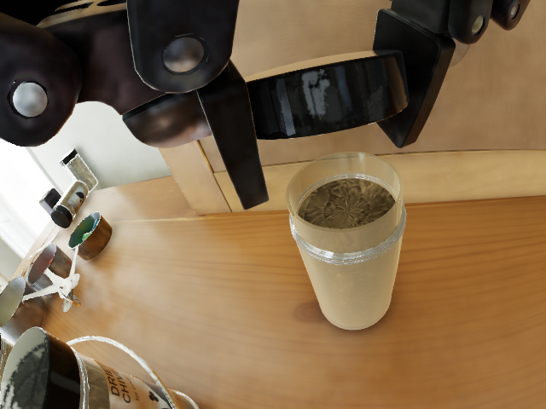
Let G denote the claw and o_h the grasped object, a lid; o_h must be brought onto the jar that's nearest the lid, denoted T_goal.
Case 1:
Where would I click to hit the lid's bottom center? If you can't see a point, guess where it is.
(321, 107)
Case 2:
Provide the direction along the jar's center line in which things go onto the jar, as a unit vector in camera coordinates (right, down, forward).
[0.29, 0.70, 0.65]
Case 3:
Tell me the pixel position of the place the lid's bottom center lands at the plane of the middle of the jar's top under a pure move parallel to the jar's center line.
(338, 189)
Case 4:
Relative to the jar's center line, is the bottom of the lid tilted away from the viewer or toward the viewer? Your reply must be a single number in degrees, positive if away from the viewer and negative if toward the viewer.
-10
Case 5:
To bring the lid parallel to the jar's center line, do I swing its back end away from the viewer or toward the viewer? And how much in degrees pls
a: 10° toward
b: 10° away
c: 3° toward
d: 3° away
a
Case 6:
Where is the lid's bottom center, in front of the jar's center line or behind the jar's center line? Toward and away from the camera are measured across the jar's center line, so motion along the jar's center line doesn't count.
In front
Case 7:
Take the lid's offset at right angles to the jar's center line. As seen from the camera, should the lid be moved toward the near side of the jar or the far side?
far
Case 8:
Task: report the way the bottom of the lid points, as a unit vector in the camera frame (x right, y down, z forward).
[0.27, 0.81, 0.52]
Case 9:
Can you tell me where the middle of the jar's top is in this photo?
(343, 184)
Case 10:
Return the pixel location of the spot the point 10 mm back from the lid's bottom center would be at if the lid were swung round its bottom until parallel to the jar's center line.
(313, 71)
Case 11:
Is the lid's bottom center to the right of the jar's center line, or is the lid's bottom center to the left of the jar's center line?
Left
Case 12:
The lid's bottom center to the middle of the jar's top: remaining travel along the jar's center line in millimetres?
29 mm
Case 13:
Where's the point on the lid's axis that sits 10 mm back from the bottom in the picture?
(313, 70)
